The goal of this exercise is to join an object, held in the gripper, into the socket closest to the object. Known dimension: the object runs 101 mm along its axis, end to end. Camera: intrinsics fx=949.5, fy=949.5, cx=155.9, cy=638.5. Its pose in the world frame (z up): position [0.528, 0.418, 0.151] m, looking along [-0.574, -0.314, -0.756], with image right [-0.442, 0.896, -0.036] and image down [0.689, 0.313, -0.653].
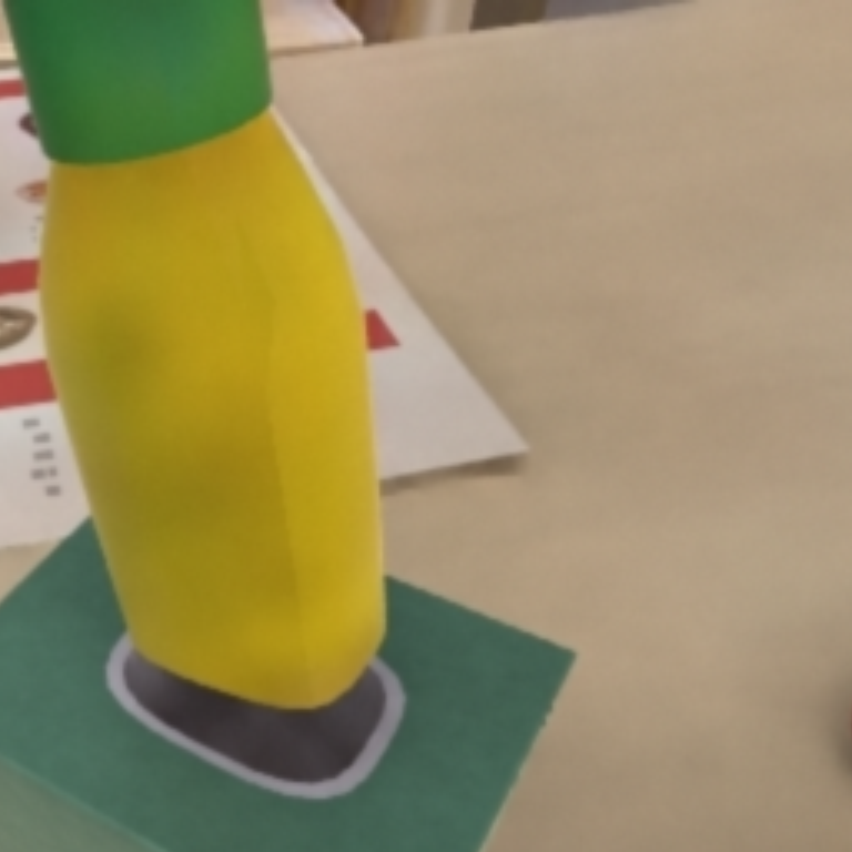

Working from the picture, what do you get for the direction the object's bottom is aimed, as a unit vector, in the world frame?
[0.03, 0.20, -0.98]
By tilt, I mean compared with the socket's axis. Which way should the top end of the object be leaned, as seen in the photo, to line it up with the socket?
Right
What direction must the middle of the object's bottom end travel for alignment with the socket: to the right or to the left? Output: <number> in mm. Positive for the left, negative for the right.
0.1
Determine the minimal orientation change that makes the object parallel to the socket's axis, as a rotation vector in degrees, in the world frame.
[-12, 2, 0]
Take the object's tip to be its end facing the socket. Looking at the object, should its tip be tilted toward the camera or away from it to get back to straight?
away
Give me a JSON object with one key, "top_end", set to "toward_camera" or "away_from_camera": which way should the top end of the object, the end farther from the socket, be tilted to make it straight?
{"top_end": "toward_camera"}
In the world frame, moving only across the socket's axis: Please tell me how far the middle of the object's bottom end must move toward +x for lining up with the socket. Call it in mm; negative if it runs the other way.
-0.3
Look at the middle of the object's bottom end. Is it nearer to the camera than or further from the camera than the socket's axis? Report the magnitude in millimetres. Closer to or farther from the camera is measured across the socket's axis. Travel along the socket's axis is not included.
nearer, 0.4 mm
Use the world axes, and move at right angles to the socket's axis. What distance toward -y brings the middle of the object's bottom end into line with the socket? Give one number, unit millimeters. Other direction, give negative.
0.3
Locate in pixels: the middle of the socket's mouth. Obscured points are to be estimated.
(252, 681)
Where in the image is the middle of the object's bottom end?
(256, 640)
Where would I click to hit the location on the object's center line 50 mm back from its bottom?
(173, 196)
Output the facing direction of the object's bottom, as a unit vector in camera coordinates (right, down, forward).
[0.20, 0.72, 0.66]
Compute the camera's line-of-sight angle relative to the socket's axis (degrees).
38°
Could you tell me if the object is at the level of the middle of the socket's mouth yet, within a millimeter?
no
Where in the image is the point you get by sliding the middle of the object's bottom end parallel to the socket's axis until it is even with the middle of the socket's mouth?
(253, 684)
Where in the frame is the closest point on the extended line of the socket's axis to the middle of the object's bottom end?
(255, 637)
